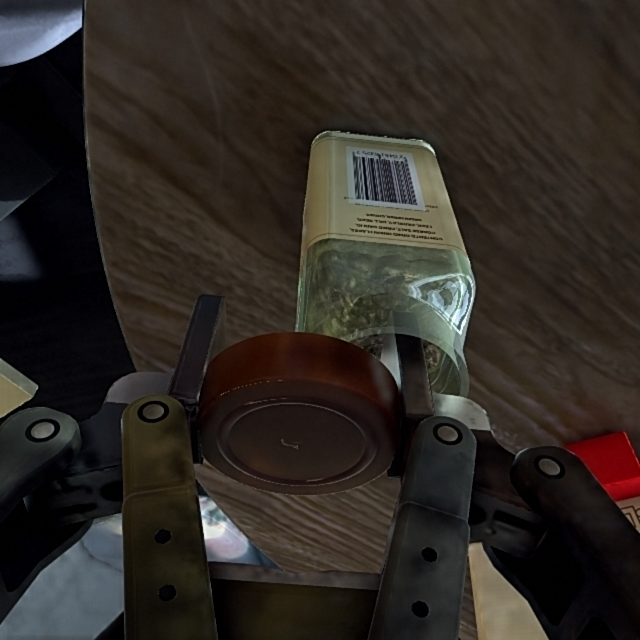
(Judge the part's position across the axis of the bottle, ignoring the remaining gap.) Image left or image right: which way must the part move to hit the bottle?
Image right
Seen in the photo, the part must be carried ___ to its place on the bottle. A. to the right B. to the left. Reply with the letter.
A
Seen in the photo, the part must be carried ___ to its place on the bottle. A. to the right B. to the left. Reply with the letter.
A
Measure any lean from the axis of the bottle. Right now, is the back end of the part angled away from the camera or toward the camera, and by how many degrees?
Away from the camera, 8 degrees
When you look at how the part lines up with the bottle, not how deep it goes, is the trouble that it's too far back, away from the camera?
No
